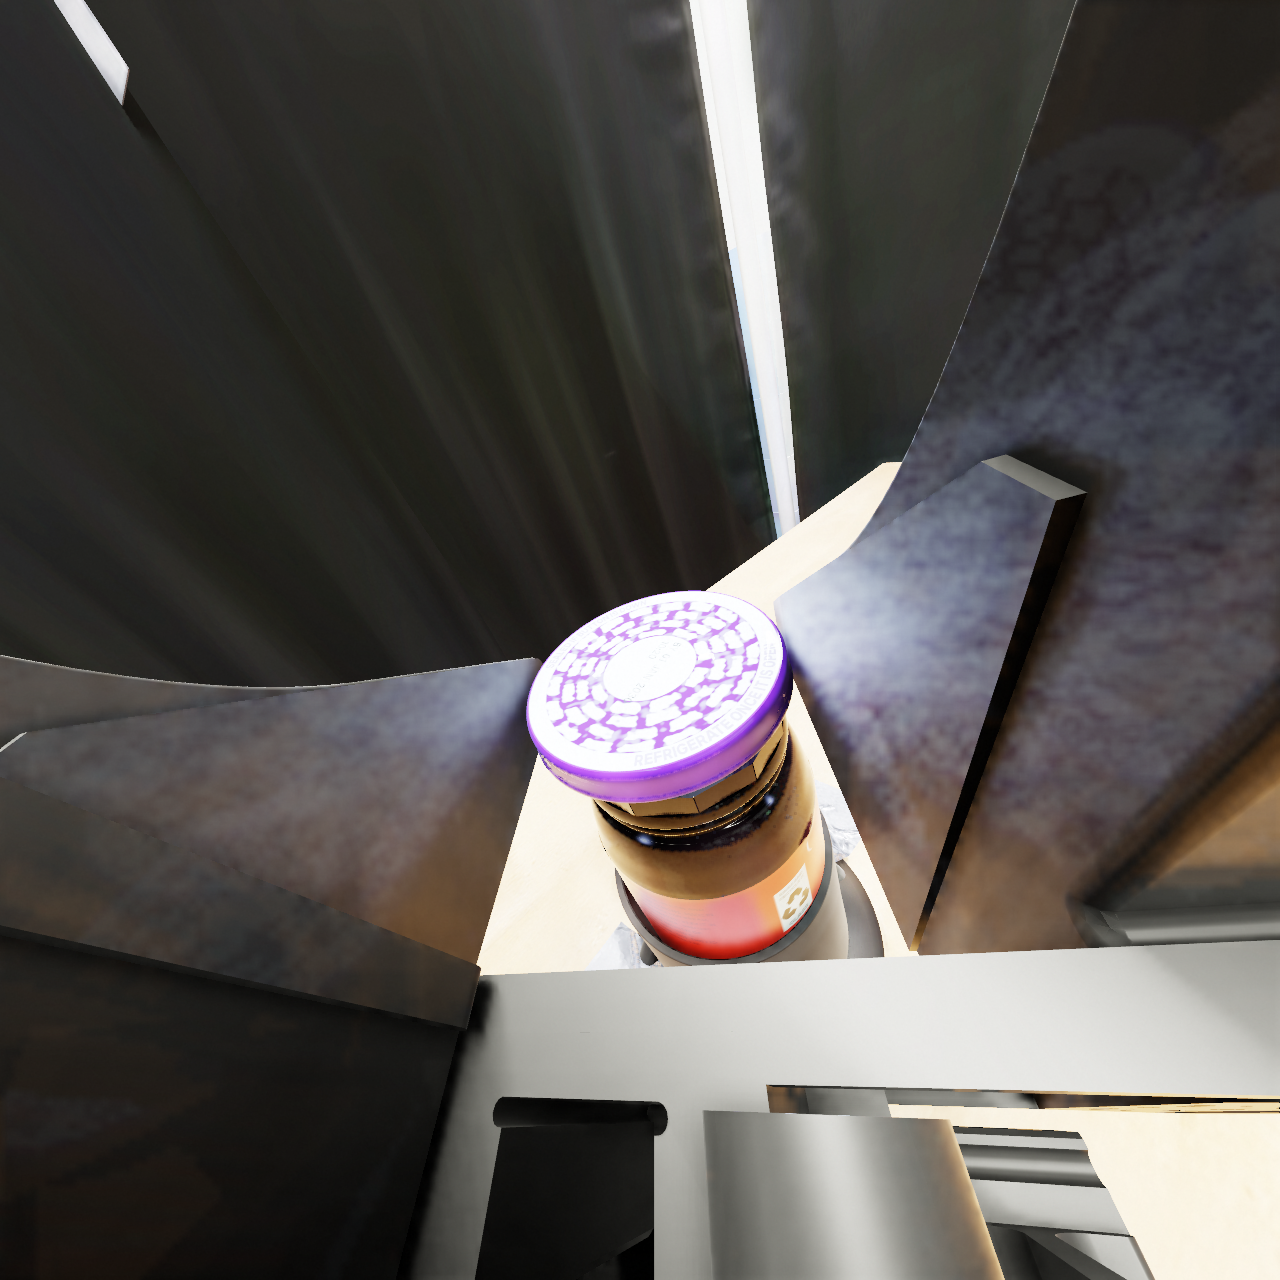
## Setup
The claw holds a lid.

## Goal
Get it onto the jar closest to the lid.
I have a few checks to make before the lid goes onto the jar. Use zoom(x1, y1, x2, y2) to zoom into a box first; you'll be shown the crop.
zoom(500, 470, 920, 890)
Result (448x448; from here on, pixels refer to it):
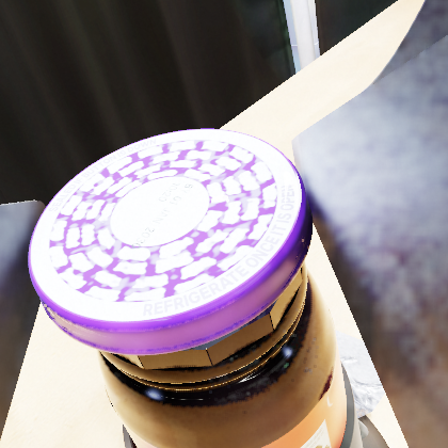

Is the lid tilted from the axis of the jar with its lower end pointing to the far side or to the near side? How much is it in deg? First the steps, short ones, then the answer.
Lower end at (167, 230)
10 mm back along its center line: (155, 199)
If it were straight, that would be at (154, 198)
The difference has a component of 1.1 px to the near side
At about 2.43 px/mm, that's 1.1 / 2.43 = 0.5 mm
Its upper end leans asin(0.5 / 10) = 3° that way, so its lower end points to the far side
Final answer: Far side, 3 degrees

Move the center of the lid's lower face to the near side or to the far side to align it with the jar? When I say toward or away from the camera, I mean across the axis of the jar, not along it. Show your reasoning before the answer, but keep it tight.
Lower end at (167, 230), jar at (181, 254)
Gap along the axis ≈ 13.3 mm
Pushed straight on, it lands at (181, 268)
Its miss has a component of 13.7 px to the near side
Scale that way ≈ 2.62 px/mm
Offset = 13.7 / 2.62 = 5.2 mm
Final answer: Far side
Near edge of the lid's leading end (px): (209, 344)
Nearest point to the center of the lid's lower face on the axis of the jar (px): (167, 216)
